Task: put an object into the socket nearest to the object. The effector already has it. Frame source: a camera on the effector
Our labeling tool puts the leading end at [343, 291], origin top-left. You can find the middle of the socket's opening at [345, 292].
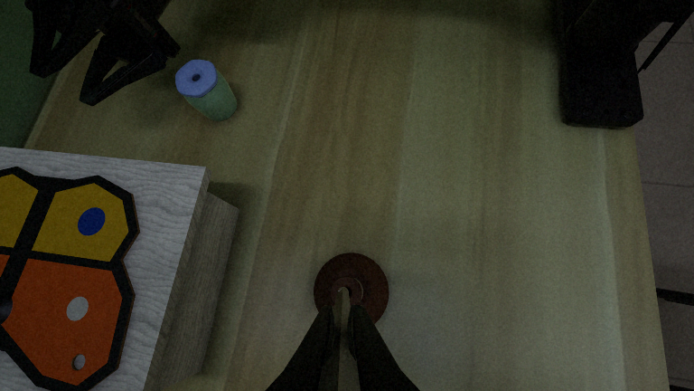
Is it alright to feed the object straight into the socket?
No. Tilt the object's back end 5.4° left and 4.9° up in the image, pivoting on its leading end. Shift the object 1.4 mm left and 1.7 mm down in the image. Then guide it straight in.
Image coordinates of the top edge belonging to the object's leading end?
[343, 286]
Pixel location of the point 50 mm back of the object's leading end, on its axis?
[342, 302]
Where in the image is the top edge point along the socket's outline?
[345, 285]
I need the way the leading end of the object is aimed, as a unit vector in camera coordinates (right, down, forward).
[-0.01, 0.20, 0.98]
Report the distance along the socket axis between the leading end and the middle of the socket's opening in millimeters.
Hard to tell from nearly end-on: probably 25 to 51 mm. A side view would settle it.
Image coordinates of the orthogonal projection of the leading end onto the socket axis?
[341, 294]
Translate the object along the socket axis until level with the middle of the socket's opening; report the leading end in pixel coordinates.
[347, 290]
